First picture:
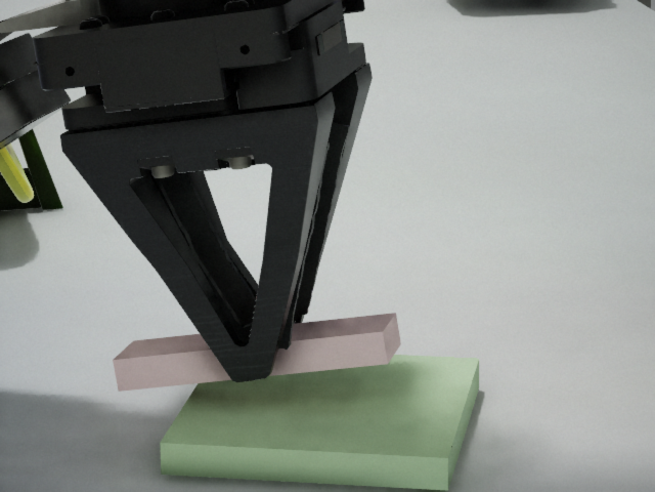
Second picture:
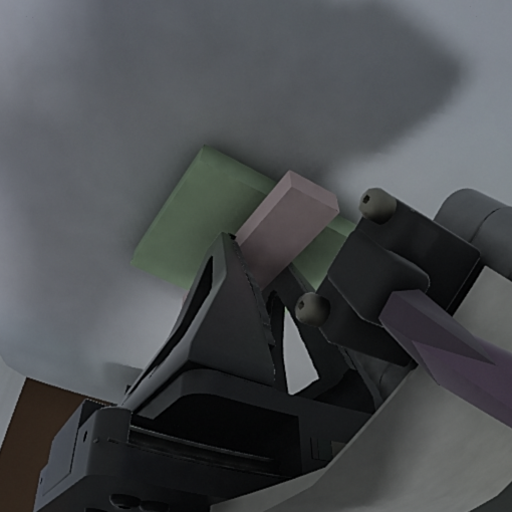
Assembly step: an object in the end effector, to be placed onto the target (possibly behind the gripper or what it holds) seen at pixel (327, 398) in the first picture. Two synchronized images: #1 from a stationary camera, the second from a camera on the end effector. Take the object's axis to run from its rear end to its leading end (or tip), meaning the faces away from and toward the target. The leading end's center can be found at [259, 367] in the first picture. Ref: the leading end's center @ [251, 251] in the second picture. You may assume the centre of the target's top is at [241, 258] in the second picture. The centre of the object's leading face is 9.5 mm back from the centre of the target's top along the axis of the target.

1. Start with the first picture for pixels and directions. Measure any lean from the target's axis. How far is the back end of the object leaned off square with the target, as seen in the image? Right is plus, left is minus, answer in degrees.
-8°

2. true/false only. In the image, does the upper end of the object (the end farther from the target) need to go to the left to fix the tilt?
false

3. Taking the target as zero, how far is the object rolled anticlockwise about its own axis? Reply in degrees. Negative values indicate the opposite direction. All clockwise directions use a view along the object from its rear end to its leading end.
-2

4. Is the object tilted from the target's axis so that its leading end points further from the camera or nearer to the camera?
Nearer

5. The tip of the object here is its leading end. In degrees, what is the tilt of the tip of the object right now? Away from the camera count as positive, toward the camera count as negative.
-6°

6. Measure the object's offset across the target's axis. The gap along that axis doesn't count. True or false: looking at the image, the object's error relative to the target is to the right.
False
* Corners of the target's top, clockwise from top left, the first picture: [220, 345], [480, 358], [449, 458], [157, 442]
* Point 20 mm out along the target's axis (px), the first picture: [326, 329]
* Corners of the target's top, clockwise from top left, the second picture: [198, 158], [373, 249], [271, 325], [128, 264]
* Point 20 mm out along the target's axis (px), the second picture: [234, 298]
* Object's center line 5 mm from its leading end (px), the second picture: [251, 261]
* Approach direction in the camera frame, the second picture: [0.12, -0.71, 0.70]
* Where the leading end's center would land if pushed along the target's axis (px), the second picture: [254, 232]
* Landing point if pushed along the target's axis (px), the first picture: [260, 400]
